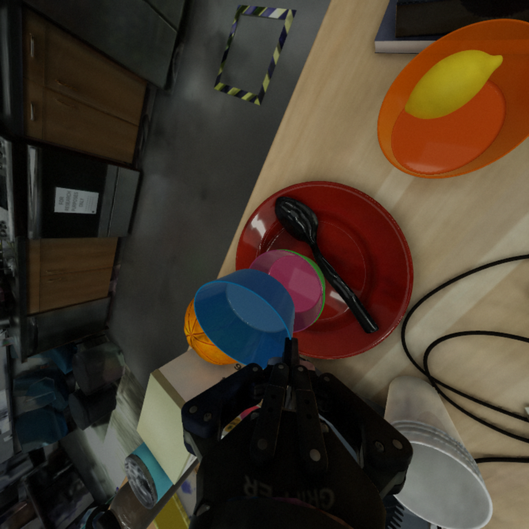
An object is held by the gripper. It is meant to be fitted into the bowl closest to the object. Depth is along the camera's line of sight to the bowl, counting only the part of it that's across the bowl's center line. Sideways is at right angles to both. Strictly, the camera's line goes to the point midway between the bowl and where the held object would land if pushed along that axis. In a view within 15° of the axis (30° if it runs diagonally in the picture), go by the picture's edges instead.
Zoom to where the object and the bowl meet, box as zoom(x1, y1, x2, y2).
zoom(210, 200, 370, 360)
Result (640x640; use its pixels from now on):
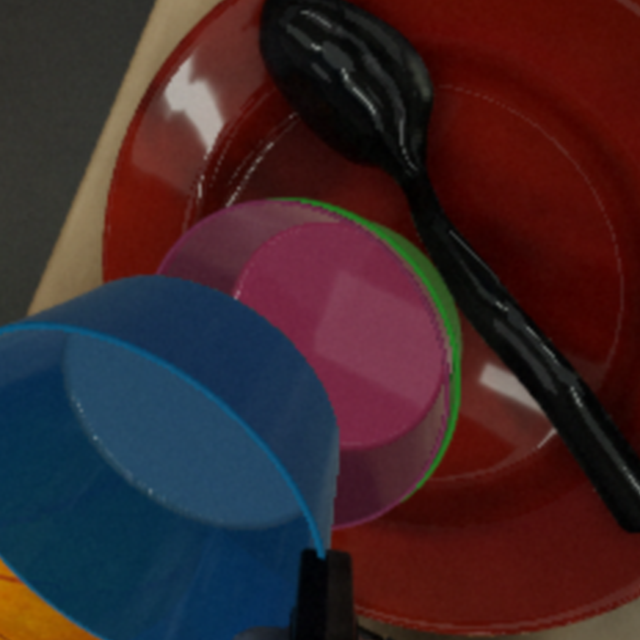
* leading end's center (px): (194,406)
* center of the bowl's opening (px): (279,368)
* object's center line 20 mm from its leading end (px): (163,446)
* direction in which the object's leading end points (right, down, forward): [0.43, -0.46, 0.78]
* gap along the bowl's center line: 42.0 mm
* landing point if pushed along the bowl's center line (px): (256,370)
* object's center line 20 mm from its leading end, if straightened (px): (157,426)

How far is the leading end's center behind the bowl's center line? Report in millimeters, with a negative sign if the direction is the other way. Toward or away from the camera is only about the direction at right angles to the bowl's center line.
8.5

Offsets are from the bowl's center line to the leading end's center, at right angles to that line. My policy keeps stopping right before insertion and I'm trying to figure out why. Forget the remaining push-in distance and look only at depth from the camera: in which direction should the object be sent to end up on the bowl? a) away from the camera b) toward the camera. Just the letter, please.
b

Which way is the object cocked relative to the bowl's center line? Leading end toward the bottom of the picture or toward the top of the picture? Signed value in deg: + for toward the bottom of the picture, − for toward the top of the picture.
-17
